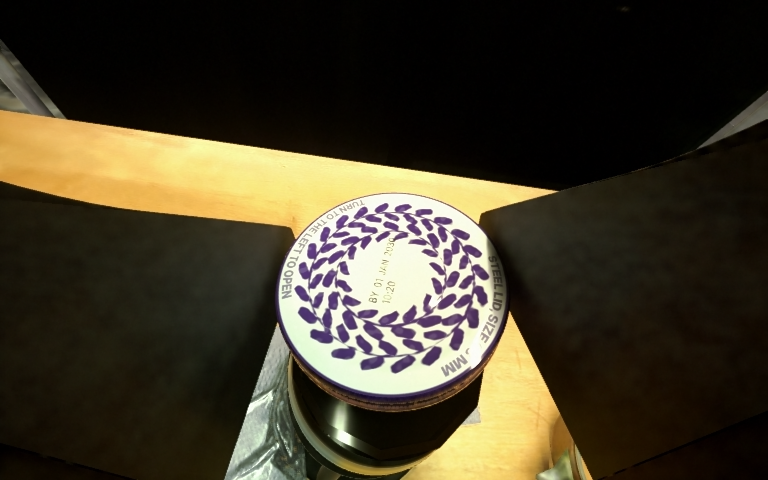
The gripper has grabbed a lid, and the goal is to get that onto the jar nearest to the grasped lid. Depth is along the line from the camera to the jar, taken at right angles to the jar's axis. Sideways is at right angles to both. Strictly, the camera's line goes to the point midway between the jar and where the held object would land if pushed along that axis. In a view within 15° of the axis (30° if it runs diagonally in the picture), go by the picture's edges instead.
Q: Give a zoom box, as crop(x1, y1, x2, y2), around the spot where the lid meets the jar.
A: crop(150, 80, 550, 480)
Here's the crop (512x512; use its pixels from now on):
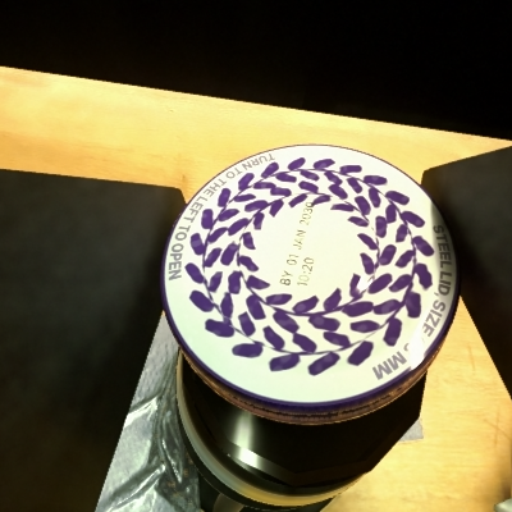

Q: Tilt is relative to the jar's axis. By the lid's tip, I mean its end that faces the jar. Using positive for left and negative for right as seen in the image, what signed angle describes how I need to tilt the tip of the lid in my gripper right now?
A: 11.8°

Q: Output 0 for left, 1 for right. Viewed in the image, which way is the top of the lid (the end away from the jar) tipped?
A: 0

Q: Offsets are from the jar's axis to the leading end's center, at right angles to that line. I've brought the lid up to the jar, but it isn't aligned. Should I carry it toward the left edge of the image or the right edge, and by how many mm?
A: The right edge, 6.9 mm

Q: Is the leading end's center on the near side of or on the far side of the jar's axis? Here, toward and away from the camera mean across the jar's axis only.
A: Far side

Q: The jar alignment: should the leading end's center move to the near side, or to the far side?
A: Near side
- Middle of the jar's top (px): (310, 329)
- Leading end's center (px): (308, 264)
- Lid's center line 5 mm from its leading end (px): (307, 253)
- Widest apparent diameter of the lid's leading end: 286 px
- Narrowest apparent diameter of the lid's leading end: 260 px
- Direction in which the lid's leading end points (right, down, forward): [0.06, 0.61, 0.79]
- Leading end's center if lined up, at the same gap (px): (317, 317)
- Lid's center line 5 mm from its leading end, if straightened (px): (312, 254)
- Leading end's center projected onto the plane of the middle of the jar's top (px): (302, 279)
